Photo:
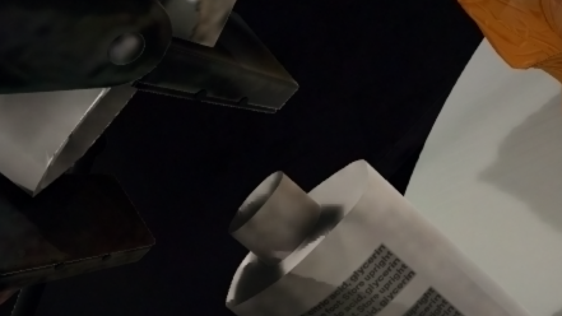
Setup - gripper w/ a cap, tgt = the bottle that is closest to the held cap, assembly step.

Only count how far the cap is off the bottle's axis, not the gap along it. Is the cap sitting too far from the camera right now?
No

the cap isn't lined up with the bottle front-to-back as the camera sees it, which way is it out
forward, toward the camera

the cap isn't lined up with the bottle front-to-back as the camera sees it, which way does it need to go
back, away from the camera

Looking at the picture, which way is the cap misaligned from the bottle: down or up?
Down

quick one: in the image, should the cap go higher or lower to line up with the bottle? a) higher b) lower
a
